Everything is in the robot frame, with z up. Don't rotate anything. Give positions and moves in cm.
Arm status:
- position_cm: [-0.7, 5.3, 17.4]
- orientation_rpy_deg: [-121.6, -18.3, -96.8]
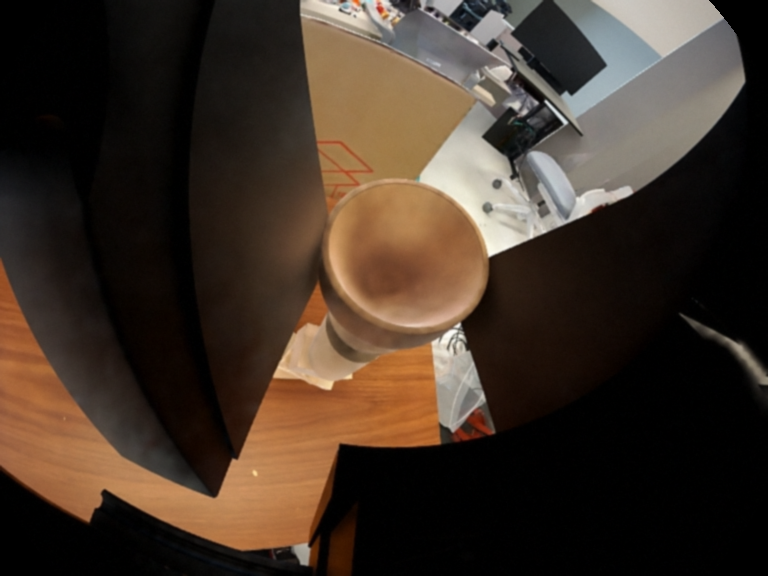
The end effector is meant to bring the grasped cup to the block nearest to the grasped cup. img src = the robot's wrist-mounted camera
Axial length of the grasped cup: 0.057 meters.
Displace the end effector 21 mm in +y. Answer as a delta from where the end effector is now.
[0.0, 2.1, 0.0]
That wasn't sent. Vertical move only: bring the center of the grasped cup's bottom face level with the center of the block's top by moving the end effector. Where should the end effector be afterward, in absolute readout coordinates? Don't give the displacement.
[-0.7, 5.3, 16.7]
